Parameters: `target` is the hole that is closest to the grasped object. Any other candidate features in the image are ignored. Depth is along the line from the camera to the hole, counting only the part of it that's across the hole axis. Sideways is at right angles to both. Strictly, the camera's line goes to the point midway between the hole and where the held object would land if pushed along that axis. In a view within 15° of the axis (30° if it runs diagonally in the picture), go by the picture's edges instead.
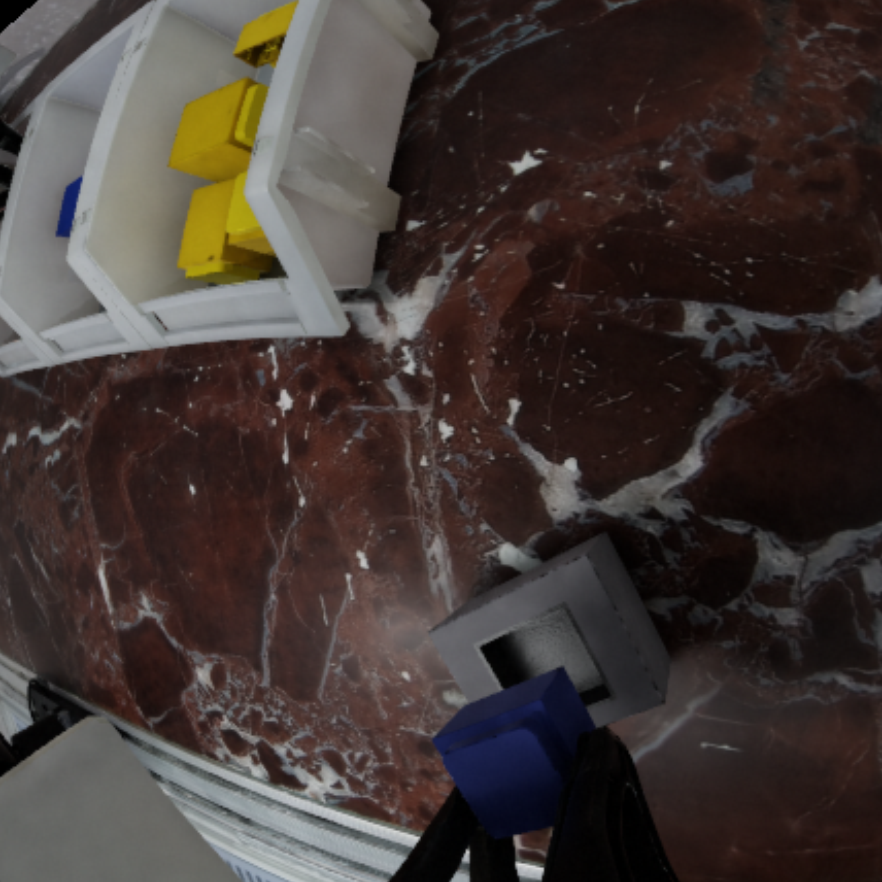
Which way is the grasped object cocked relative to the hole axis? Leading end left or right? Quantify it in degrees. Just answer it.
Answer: Right, 2°
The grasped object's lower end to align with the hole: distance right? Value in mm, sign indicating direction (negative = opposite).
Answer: -8.7
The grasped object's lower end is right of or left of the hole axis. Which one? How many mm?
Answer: Right, 8.7 mm
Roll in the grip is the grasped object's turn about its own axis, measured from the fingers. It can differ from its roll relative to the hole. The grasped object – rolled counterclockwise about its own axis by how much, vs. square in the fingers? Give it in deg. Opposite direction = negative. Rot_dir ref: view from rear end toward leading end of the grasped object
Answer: 0
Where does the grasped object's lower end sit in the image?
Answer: (539, 737)
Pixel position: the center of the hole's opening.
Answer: (543, 671)
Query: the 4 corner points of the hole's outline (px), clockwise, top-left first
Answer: (478, 646), (563, 607), (611, 696), (526, 728)
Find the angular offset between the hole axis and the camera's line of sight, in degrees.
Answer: 30°
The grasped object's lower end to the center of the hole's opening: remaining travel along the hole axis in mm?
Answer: 37.0 mm
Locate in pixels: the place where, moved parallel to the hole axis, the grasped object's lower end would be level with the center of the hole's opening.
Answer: (570, 678)
